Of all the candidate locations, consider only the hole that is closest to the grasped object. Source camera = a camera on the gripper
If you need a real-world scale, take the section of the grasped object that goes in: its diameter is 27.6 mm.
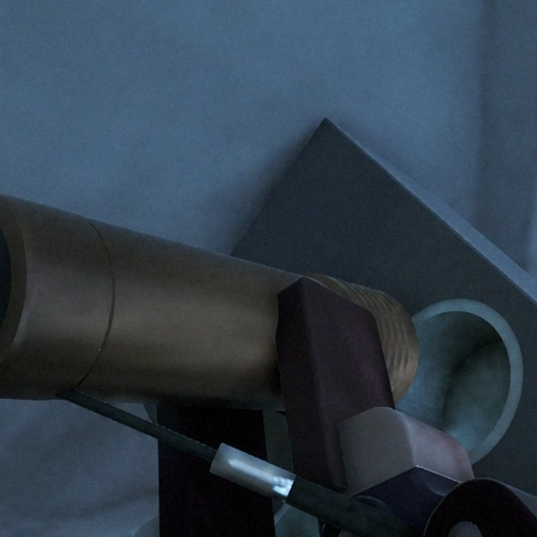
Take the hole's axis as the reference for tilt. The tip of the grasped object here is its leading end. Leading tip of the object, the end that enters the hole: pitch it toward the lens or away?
Toward the lens
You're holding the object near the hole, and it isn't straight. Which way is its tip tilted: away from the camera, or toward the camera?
away
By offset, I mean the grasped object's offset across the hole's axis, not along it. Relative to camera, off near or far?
Far
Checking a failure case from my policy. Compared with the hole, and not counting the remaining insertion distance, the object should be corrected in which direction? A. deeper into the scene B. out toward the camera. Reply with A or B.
B
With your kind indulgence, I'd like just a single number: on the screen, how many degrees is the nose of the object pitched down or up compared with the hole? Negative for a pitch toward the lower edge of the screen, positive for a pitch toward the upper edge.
+7°
